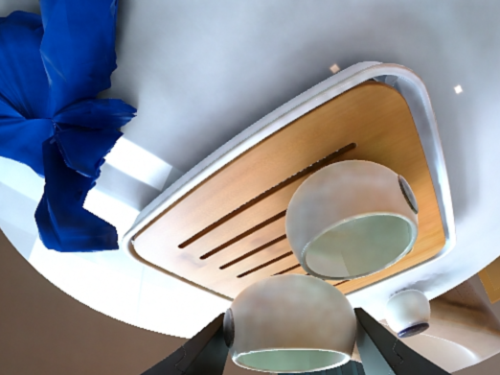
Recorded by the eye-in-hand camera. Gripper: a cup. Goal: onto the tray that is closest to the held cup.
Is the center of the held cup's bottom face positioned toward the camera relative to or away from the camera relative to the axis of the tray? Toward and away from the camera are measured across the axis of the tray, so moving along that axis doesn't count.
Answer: Toward
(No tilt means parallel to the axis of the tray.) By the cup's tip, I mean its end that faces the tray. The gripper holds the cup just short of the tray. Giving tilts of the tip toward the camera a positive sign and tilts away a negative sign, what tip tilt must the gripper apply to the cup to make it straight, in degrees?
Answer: +3°
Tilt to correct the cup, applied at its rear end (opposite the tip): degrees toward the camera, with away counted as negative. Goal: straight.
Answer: -3°
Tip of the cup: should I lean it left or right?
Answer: Left.
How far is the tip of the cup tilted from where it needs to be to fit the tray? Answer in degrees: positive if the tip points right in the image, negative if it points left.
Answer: +6°
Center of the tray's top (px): (311, 251)
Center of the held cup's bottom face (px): (290, 290)
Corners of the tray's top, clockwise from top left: (122, 248), (394, 67), (448, 249), (281, 317)
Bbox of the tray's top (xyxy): [122, 67, 448, 317]
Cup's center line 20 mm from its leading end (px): (290, 324)
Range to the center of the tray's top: 19.8 cm
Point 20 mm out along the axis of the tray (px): (316, 276)
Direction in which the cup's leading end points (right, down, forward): [-0.04, -0.77, 0.63]
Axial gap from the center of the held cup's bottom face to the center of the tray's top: 40.4 mm
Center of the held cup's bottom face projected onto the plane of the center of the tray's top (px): (282, 231)
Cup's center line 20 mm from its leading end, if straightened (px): (295, 325)
